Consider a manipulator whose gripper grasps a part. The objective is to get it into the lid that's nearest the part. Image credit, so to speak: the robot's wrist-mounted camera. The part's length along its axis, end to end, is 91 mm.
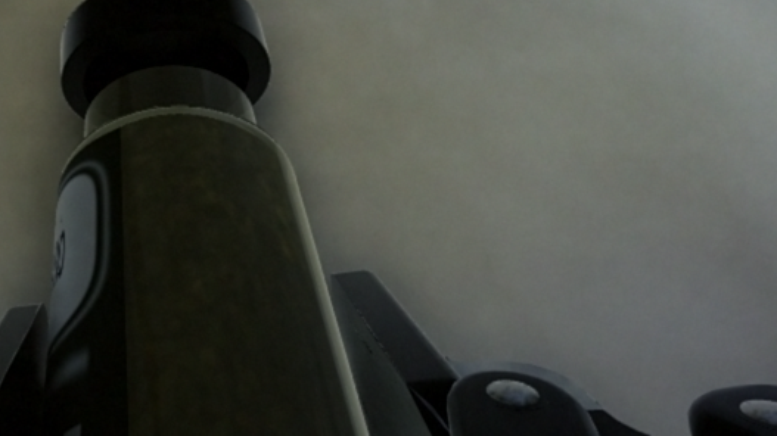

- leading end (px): [169, 126]
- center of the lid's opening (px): [165, 83]
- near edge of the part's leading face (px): [161, 65]
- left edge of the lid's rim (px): [83, 91]
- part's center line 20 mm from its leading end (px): [178, 216]
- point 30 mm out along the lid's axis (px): [183, 226]
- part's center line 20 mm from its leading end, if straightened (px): [180, 225]
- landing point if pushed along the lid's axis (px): [164, 92]
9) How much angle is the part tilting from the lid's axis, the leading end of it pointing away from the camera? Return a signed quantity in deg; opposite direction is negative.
9
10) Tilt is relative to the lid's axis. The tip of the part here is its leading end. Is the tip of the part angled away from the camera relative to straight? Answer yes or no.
yes
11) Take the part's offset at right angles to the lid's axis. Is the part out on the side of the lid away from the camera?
Yes
